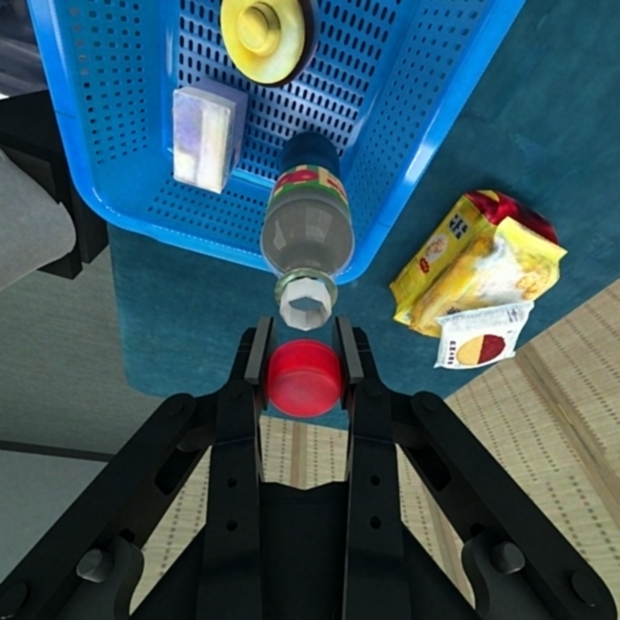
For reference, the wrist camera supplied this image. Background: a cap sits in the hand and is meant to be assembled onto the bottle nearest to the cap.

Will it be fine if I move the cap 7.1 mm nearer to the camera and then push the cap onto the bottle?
No. Tilt the cap's back end 13° further from the camera, pivoting on its leading end. Then make that move, and slide it straight on.
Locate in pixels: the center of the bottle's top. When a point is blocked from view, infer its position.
(305, 313)
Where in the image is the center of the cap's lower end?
(304, 367)
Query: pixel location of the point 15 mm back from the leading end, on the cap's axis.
(304, 393)
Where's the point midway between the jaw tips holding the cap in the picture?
(304, 338)
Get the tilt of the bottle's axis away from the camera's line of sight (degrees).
45°
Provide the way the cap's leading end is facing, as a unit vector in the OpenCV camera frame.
[-0.01, -0.52, 0.85]
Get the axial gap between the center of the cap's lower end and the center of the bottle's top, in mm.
26.6 mm
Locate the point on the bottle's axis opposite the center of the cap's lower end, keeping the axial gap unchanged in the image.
(304, 357)
